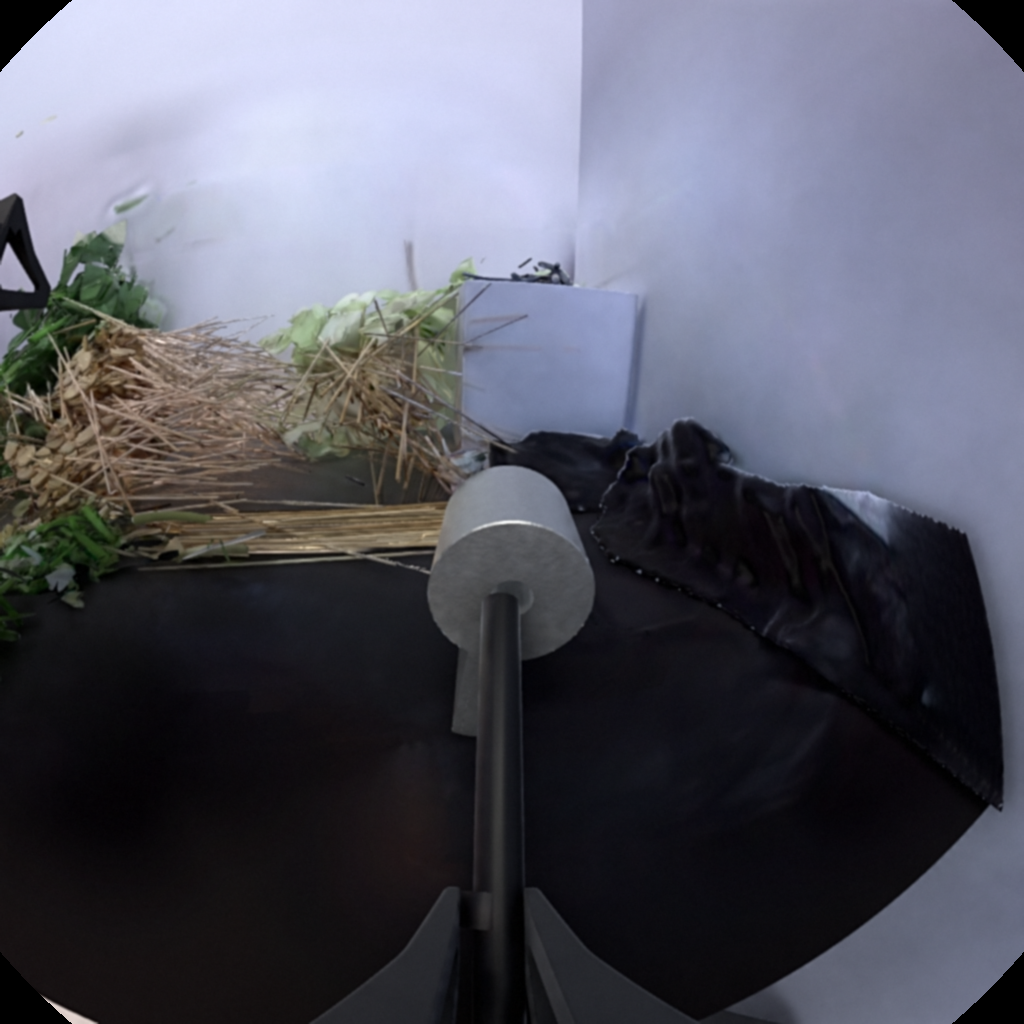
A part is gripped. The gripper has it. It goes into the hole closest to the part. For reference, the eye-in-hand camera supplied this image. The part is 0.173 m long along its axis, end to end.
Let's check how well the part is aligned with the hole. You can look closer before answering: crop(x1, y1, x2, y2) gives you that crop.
crop(390, 530, 580, 720)
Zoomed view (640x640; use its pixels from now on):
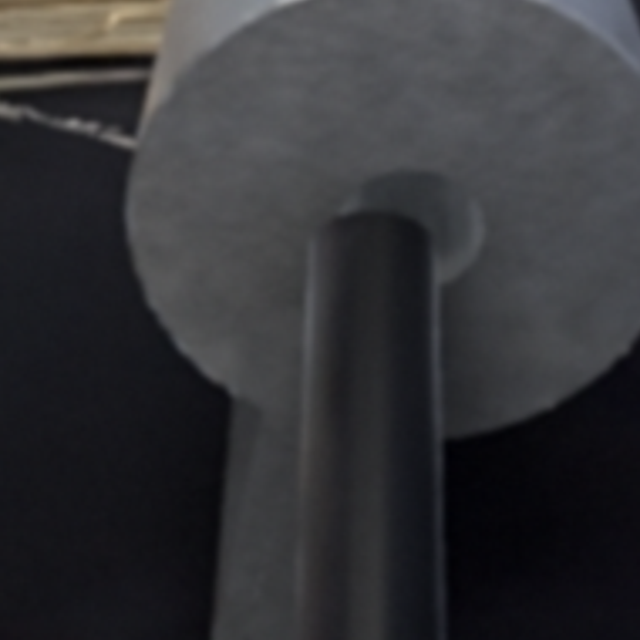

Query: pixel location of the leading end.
(372, 247)

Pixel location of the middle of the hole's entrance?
(410, 231)

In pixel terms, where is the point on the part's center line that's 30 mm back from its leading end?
(369, 521)

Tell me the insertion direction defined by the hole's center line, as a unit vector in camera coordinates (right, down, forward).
[-0.04, -0.39, 0.92]

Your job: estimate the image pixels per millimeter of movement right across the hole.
10.0

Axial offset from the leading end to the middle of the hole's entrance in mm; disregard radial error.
2 mm

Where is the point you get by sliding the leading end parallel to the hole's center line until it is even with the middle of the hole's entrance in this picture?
(372, 233)

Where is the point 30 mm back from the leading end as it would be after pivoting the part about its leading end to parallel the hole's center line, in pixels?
(378, 448)

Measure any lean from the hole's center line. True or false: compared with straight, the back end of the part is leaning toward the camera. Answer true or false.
false

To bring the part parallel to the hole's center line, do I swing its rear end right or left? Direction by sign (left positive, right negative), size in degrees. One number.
-2

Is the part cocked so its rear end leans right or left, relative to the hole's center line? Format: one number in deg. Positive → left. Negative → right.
2
